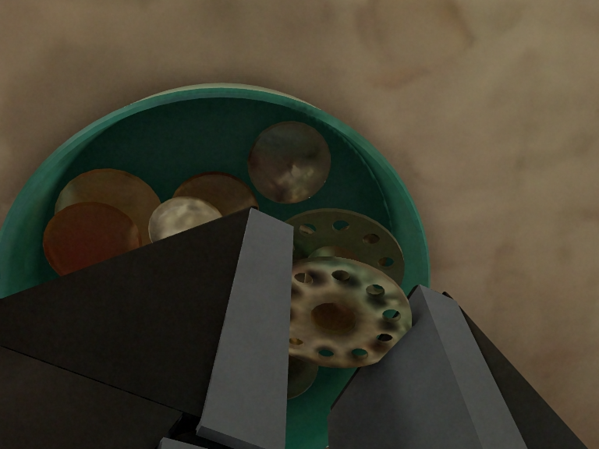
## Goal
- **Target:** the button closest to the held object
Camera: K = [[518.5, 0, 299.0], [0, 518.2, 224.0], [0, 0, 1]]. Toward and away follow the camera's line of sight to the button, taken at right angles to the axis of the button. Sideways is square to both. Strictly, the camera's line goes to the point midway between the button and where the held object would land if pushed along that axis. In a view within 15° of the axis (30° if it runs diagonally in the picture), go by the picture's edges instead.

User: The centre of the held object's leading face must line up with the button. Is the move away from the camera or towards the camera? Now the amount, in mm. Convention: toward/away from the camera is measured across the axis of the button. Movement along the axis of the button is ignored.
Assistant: 6.1 mm towards

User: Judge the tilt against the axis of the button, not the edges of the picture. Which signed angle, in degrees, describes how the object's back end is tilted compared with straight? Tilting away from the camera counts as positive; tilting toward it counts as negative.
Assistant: +8°

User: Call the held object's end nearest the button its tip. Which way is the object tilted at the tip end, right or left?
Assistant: Right

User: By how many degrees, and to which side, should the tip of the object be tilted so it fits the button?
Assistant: 22° to the left
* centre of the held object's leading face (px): (334, 263)
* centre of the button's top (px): (290, 164)
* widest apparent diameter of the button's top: 84 px
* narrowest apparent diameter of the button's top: 81 px
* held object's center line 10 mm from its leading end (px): (329, 313)
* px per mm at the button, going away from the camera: 4.6
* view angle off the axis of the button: 16°
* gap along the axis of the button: 37.1 mm
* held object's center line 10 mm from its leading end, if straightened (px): (351, 295)
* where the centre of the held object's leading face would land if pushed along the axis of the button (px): (295, 193)
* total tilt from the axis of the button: 23°
